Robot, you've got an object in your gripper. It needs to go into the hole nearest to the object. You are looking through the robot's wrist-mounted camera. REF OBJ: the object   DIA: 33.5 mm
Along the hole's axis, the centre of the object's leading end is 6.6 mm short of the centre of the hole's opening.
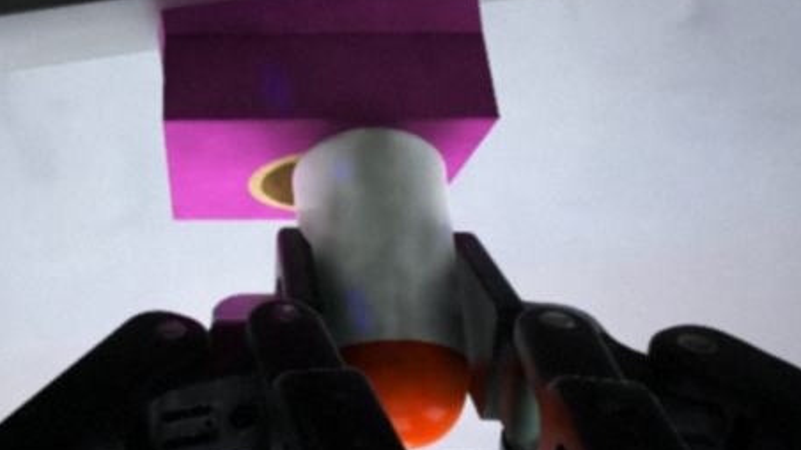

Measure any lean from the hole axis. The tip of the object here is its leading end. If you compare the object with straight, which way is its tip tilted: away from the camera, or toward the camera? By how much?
Away from the camera, 11 degrees
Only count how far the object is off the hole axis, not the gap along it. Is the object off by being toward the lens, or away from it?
Toward the lens, 24.4 mm.
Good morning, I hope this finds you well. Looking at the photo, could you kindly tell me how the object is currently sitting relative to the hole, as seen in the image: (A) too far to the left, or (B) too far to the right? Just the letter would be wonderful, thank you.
B
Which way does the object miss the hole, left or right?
right
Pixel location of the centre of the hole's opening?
(331, 183)
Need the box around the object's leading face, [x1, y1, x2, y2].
[294, 123, 441, 204]
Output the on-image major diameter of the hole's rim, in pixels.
142 px
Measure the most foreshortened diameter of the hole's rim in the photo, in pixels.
53 px
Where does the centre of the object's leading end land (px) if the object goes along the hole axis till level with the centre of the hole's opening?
(363, 140)
